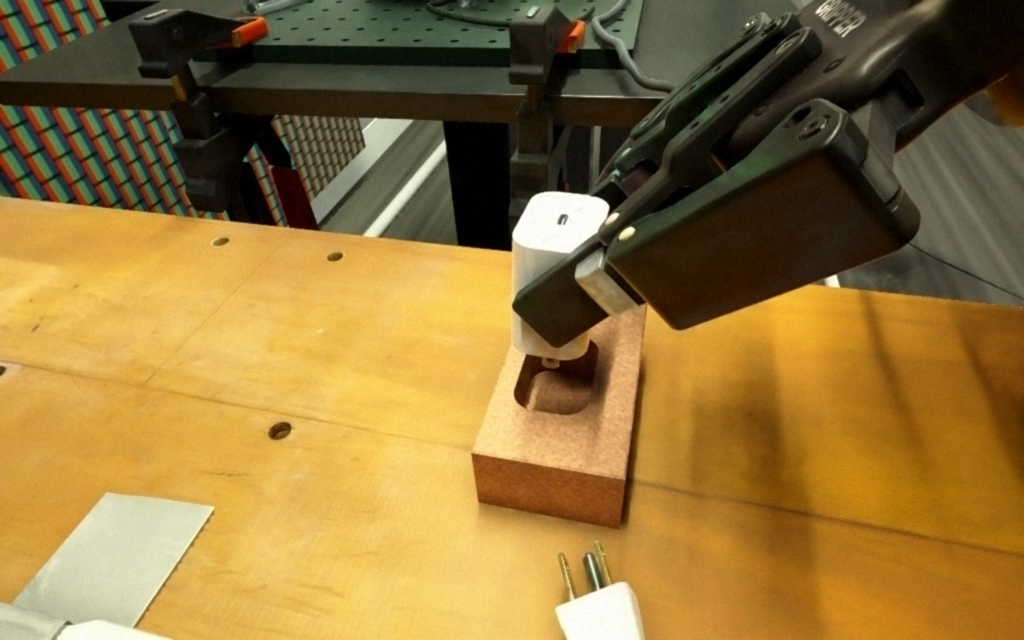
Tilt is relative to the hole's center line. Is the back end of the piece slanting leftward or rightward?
It slants rightward.
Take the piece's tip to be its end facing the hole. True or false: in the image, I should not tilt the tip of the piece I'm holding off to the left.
True
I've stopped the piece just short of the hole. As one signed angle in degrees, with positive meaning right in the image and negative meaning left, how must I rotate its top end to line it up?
-3°
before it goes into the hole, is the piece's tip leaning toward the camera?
yes
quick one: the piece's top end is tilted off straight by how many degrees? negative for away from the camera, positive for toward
-5°
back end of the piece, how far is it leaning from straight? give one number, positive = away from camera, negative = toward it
+5°
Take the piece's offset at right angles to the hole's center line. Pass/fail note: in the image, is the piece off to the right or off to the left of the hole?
Off to the left
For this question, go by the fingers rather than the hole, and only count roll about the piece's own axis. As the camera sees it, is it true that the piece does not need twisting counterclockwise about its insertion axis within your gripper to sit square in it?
No
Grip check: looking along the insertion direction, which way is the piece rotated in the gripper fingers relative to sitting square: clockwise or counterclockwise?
Clockwise
